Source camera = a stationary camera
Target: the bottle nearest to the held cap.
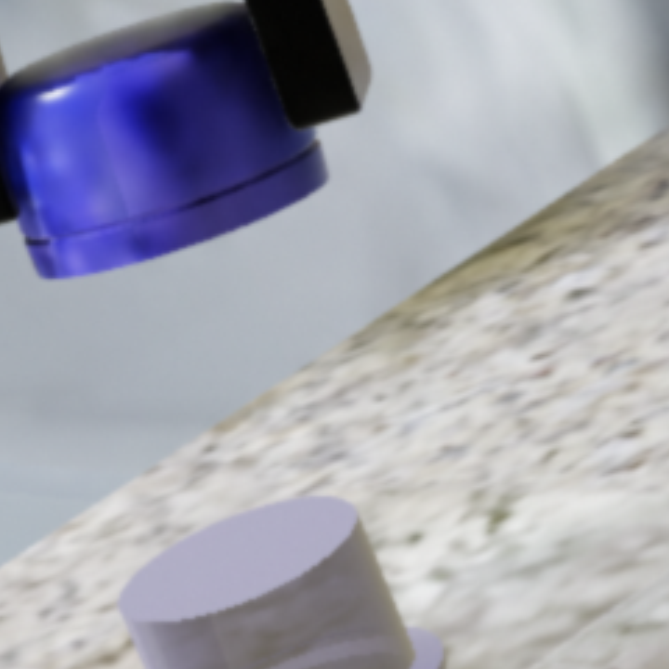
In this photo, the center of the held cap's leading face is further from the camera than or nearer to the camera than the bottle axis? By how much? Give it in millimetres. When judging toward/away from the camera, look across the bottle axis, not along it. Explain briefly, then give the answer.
Leading end at (183, 224), bottle at (237, 557)
Gap along the axis ≈ 35.3 mm
Pushed straight on, it lands at (311, 535)
Its miss has a component of 8.0 px nearer to the camera
Scale that way ≈ 3.35 px/mm
Offset = 8.0 / 3.35 = 2.4 mm
Answer: 2.4 mm nearer
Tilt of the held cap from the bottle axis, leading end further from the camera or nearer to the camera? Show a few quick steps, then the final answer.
Leading end at (183, 224)
10 mm back along its center line: (151, 129)
If it were straight, that would be at (146, 134)
The difference has a component of 3.7 px further from the camera
At about 2.72 px/mm, that's 3.7 / 2.72 = 1.4 mm
Its tail end leans asin(1.4 / 10) = 8° that way, so its leading end points nearer to the camera
Answer: Nearer
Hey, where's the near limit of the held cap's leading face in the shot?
(194, 245)
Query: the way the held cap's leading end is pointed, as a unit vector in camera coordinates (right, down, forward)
[0.32, 0.94, 0.14]
